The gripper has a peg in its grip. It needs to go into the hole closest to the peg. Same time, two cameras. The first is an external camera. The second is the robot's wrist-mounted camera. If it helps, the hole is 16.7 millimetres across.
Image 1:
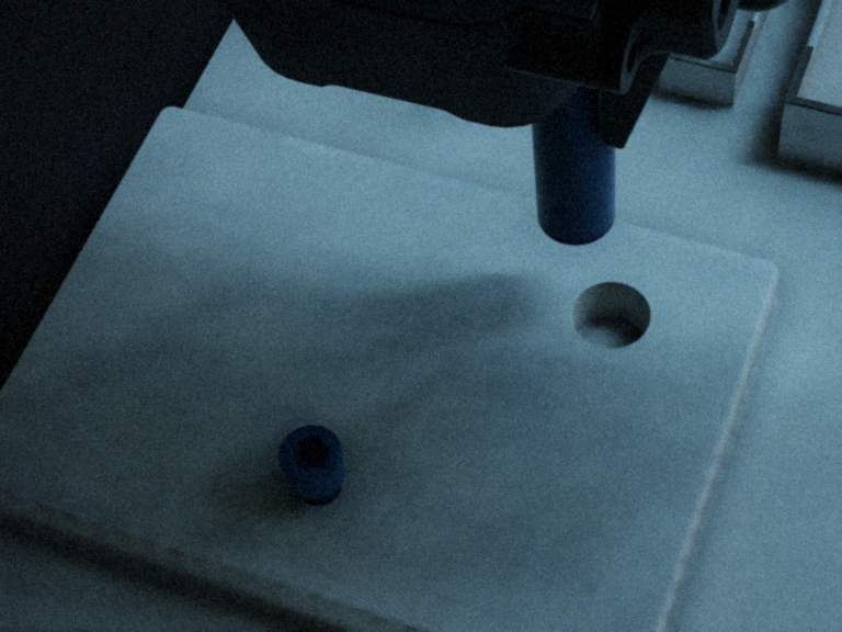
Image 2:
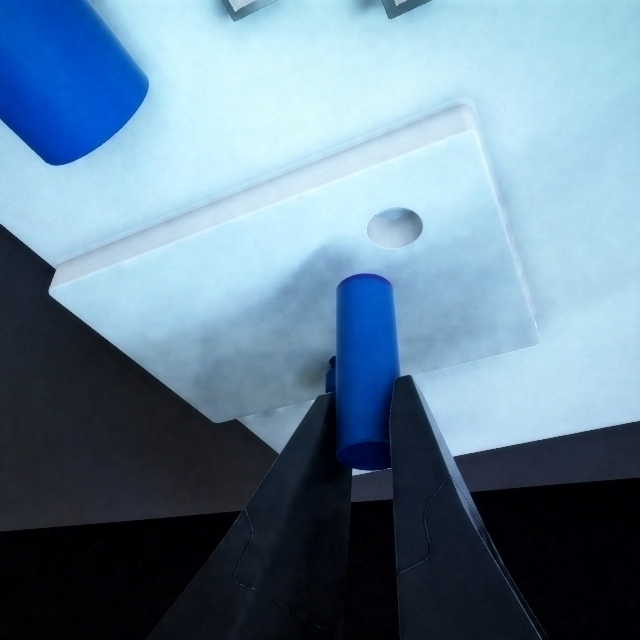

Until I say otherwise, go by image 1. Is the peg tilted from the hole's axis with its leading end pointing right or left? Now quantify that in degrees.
Right, 1°
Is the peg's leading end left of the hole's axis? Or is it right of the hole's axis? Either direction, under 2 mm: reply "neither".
Left
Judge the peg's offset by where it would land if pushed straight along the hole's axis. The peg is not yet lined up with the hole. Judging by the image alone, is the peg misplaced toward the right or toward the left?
Toward the left
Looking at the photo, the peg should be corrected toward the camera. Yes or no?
Yes
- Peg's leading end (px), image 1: [576, 215]
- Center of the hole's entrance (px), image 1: [610, 314]
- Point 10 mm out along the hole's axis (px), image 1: [611, 288]
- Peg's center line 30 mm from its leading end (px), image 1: [573, 122]
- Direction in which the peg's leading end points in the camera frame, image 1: [0.09, 0.55, 0.83]
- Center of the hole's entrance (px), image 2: [394, 229]
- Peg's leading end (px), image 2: [364, 291]
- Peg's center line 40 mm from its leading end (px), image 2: [370, 420]
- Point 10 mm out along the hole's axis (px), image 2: [397, 252]
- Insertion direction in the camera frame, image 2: [0.00, -0.79, 0.62]
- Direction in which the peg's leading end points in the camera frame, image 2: [0.01, -0.79, 0.62]
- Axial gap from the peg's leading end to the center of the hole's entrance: 2.58 cm
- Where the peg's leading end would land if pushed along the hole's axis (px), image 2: [360, 227]
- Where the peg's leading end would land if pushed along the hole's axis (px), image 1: [577, 285]
